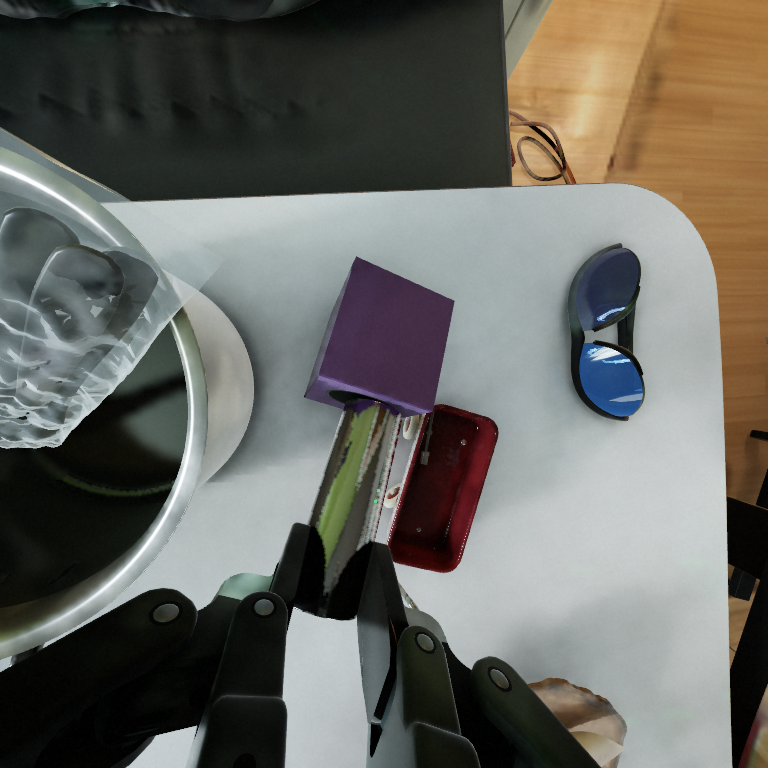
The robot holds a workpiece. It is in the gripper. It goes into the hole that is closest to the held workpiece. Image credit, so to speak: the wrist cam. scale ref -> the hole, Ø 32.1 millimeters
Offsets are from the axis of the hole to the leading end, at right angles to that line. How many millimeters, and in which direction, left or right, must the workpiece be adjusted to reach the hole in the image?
7.3 mm, left
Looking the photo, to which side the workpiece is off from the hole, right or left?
Right
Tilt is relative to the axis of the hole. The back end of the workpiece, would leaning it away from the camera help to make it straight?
Yes
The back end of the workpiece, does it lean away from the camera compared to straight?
No
